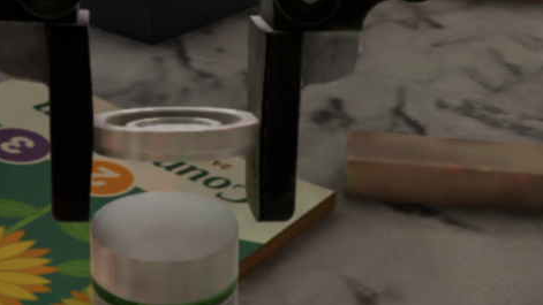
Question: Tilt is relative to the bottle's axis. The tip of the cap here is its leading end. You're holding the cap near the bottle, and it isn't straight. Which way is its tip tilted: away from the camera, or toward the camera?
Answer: toward
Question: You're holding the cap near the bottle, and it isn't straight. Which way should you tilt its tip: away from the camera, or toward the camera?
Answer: away
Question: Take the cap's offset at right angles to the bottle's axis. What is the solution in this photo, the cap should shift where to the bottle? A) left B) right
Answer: A
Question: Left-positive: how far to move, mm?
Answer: 1.6 mm
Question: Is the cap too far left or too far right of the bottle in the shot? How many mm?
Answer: Right, 1.6 mm
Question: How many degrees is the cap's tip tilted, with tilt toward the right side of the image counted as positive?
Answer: 2°
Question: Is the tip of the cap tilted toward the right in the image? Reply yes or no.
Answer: yes
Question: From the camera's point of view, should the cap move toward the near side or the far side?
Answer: Toward the near side.
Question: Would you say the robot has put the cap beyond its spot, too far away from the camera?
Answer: Yes
